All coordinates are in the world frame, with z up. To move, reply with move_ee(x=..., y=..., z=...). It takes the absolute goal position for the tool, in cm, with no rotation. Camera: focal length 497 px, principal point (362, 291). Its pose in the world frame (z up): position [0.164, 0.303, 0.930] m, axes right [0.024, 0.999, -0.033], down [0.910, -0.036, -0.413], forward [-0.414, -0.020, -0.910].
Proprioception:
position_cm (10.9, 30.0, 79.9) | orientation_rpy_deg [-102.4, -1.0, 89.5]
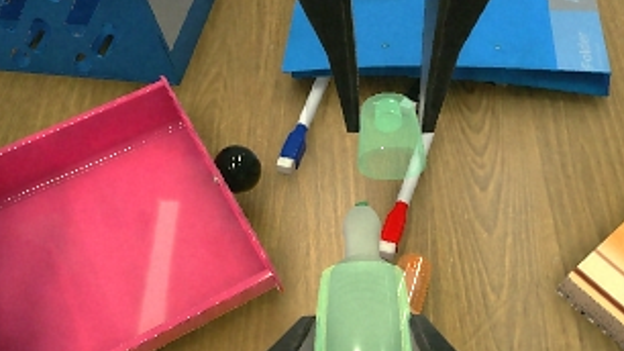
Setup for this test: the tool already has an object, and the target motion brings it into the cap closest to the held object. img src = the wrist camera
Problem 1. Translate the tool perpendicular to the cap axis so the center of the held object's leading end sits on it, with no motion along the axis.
move_ee(x=10.9, y=31.1, z=80.0)
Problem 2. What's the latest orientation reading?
[-102.4, -1.0, 89.5]
